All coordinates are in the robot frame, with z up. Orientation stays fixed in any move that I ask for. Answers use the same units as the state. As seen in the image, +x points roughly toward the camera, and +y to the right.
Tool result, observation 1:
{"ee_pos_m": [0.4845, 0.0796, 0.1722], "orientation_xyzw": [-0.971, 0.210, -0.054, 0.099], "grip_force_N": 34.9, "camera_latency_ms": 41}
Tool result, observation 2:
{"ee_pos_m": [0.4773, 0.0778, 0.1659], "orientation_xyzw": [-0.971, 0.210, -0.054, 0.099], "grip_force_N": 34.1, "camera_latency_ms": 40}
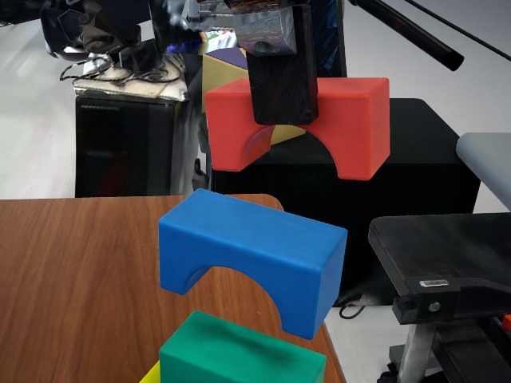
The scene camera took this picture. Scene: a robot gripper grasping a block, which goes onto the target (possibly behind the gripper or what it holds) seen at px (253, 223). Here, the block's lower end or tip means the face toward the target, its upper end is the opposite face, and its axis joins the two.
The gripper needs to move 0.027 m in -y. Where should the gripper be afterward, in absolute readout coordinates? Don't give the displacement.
[0.4773, 0.0508, 0.1659]
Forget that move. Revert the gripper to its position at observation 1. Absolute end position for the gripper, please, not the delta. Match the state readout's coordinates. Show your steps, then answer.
Now at [0.4773, 0.0778, 0.1659]
Move by [0.0072, 0.0018, 0.0063]
x: 0.4773 + 0.0072 = 0.4845
y: 0.0778 + 0.0018 = 0.0796
z: 0.1659 + 0.0063 = 0.1722
=> [0.4845, 0.0796, 0.1722]
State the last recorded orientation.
[-0.971, 0.210, -0.054, 0.099]
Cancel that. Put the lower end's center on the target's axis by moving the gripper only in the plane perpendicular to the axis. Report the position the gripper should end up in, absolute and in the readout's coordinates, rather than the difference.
[0.5018, 0.0605, 0.1659]
